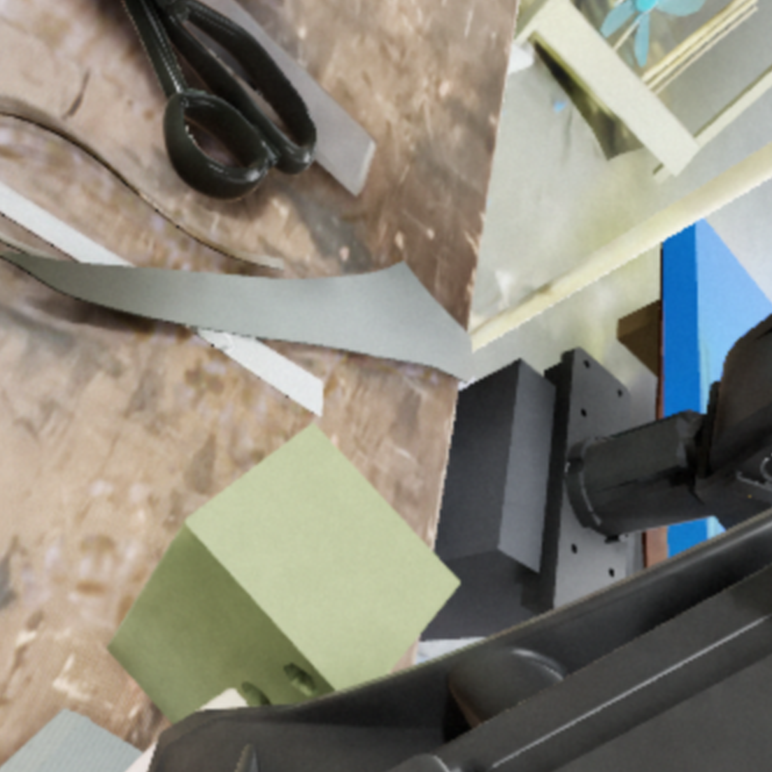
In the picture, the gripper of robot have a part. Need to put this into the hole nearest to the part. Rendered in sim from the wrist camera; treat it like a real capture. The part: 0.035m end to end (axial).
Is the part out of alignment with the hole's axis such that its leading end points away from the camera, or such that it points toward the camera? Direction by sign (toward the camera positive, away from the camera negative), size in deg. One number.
20
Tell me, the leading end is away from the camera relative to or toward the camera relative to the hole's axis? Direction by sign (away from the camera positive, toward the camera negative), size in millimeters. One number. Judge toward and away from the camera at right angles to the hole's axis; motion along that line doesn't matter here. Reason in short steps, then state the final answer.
Leading end at x=244, y=699, hole at x=256, y=696
Gap along the axis ≈ 1.4 mm
Pushed straight in, it lands at x=247, y=695
Its miss has a component of 5.8 px away from the camera
Scale that way ≈ 1.52 px/mm
Offset = 5.8 / 1.52 = 3.8 mm
Answer: 3.8
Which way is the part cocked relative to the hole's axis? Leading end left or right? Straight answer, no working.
Right
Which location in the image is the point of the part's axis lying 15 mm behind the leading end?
x=192, y=735
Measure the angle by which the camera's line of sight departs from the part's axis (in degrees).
89
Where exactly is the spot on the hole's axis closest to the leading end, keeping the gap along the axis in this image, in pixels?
x=252, y=700
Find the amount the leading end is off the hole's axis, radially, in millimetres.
4.1
